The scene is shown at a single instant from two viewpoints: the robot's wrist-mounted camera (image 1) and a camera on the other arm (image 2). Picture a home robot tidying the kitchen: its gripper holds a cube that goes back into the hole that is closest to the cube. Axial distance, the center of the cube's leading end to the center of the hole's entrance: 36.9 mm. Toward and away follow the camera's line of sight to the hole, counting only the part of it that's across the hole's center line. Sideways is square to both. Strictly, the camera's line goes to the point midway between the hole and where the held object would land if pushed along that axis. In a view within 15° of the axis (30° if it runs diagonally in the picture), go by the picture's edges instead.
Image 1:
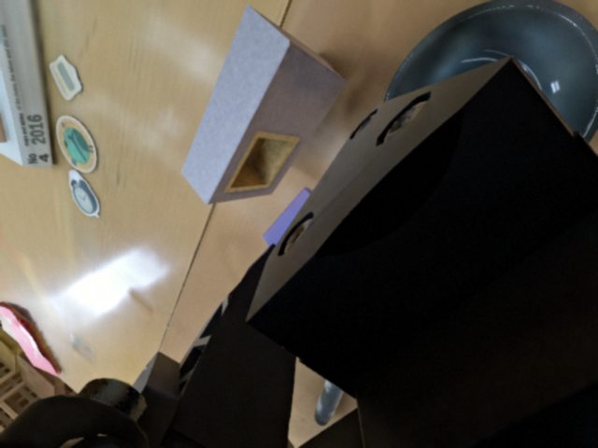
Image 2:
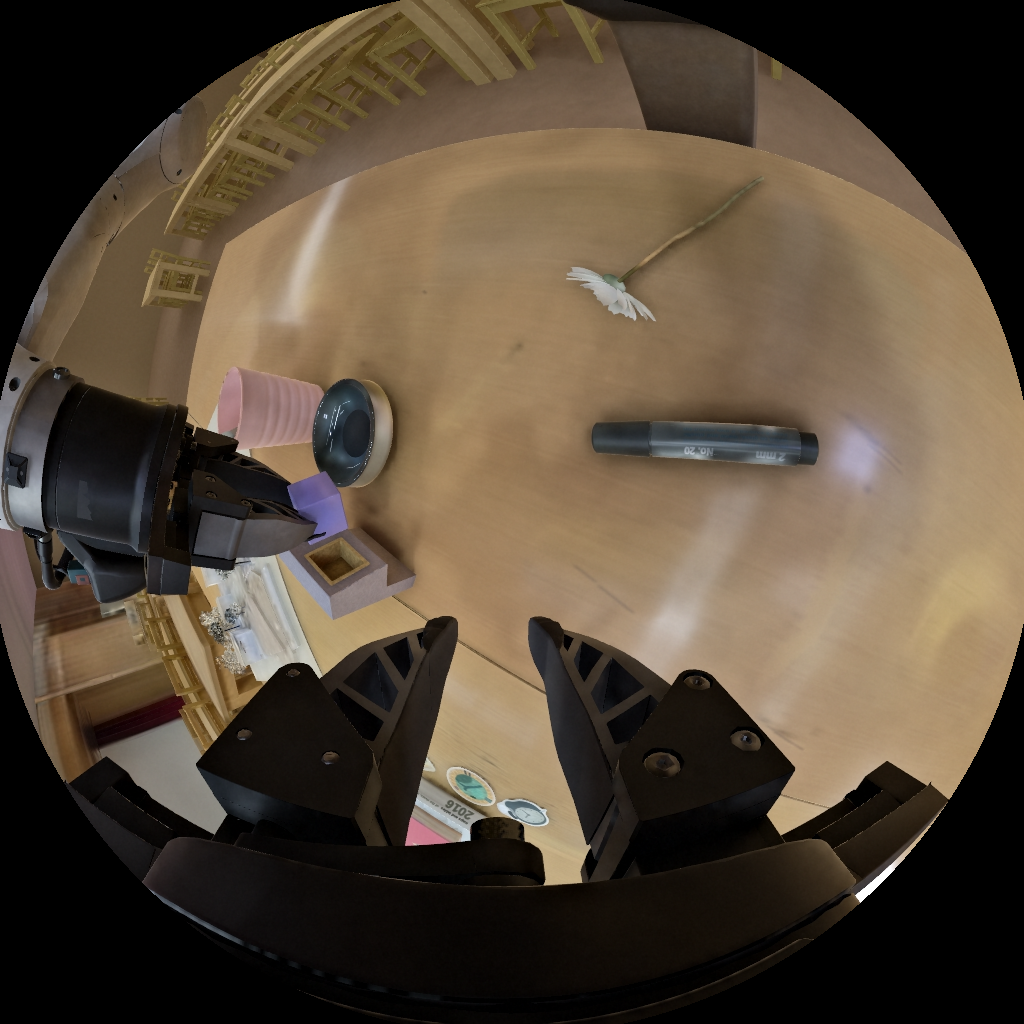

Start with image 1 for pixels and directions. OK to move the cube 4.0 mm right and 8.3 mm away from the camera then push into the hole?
Not yet. Tilt the cube's back end 10.6° away from the camera, pivoting on its leading end. Twist it 12.9° counterclockwise, as seen from its back end. Then make that move, and guide it straight in.
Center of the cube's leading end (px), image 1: (298, 215)
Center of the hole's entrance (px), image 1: (263, 164)
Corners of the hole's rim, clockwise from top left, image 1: (258, 137), (294, 142), (267, 184), (229, 188)
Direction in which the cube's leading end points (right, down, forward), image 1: [-0.57, -0.71, 0.42]
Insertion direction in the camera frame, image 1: [-0.64, -0.73, 0.25]
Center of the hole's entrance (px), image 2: (336, 559)
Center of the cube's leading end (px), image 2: (322, 524)
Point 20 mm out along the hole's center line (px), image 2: (335, 538)
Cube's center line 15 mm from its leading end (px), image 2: (317, 506)
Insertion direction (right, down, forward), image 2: [-0.26, 0.81, 0.53]
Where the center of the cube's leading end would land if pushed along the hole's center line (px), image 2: (325, 564)
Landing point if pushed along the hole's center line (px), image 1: (252, 163)
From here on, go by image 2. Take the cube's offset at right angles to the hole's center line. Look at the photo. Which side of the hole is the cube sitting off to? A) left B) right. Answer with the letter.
A
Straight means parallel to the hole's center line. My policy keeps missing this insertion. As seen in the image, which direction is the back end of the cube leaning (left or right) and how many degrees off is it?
Left, 10.6 degrees
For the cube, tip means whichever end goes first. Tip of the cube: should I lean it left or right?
Left.
